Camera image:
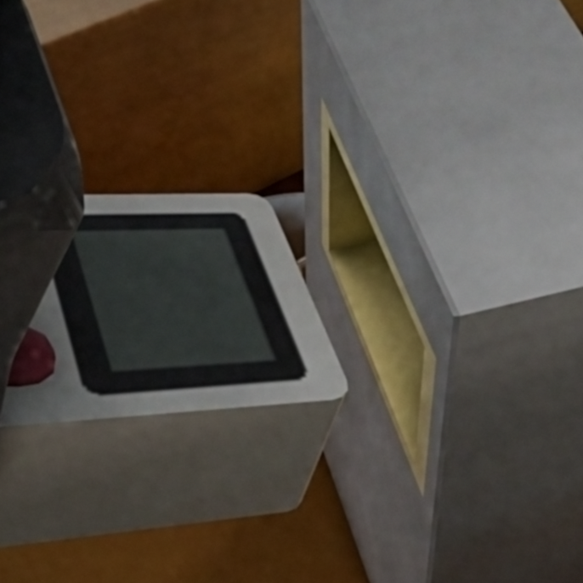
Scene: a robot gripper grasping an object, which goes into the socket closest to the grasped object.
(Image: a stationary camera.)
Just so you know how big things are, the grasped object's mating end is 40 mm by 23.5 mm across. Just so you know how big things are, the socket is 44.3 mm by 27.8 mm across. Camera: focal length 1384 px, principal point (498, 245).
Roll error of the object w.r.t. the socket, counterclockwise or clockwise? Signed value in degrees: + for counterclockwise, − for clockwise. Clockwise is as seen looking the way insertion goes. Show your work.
Across its leading end, its midline runs from (248, 253) to (329, 453)
Matched to the socket, that would run from (249, 250) to (328, 455)
So it's rolled about 1° counterclockwise
Answer: 1
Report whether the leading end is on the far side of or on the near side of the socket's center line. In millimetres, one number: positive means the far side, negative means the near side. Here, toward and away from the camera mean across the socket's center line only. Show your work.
Leading end at (286, 347), socket at (371, 293)
Gap along the axis ≈ 14.5 mm
Pushed straight in, it lands at (382, 324)
Its miss has a component of 4.0 px to the near side
Scale that way ≈ 1.46 px/mm
Offset = 4.0 / 1.46 = 2.7 mm
Answer: -2.7
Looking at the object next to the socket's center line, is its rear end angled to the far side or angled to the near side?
Near side
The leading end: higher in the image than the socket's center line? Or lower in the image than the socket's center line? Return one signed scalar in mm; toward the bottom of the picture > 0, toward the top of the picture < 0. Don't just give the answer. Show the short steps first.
Leading end at (286, 347), socket at (371, 293)
Gap along the axis ≈ 14.5 mm
Pushed straight in, it lands at (382, 324)
Its miss has a component of 32.8 px toward the bottom of the picture
Scale that way ≈ 6.76 px/mm
Offset = 32.8 / 6.76 = 4.9 mm
Answer: 4.9
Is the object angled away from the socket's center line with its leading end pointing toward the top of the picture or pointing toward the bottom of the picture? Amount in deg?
9° down
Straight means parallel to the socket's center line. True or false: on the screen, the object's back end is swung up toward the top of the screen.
True
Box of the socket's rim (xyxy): [328, 126, 424, 465]
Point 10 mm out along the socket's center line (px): (306, 308)
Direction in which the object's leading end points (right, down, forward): [0.86, -0.02, 0.52]
